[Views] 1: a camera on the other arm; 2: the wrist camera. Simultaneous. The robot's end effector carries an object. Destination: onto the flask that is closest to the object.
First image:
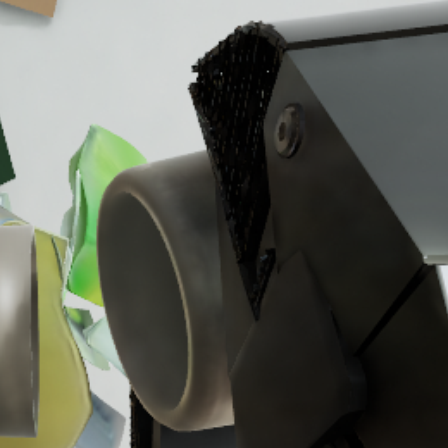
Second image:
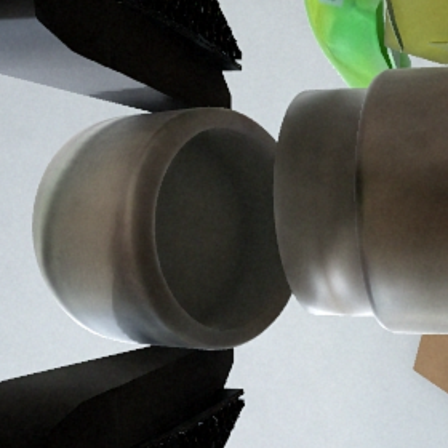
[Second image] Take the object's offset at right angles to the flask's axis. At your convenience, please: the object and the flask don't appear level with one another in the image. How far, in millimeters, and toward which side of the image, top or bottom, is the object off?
Toward the bottom, 6.1 mm
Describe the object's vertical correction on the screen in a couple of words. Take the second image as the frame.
Move it up
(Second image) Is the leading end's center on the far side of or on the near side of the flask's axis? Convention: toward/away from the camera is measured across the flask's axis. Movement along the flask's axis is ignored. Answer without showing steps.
far side
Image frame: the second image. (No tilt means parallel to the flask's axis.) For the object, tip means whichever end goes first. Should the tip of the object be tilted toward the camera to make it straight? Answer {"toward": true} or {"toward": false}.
{"toward": false}
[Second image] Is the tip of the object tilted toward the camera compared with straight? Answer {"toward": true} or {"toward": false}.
{"toward": true}
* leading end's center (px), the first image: (136, 302)
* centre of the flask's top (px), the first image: (35, 332)
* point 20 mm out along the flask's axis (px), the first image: (120, 331)
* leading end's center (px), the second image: (237, 229)
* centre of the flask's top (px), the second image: (317, 204)
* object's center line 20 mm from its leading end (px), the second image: (178, 229)
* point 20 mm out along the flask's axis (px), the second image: (241, 205)
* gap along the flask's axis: 23.3 mm
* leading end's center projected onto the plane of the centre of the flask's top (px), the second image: (324, 228)
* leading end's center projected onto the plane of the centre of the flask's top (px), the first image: (34, 304)
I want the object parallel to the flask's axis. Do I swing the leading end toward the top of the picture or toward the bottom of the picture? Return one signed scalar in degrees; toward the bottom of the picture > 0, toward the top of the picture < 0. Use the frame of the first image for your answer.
-10
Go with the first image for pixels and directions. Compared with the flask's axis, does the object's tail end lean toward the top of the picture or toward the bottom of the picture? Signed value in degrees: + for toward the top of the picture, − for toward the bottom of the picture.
10
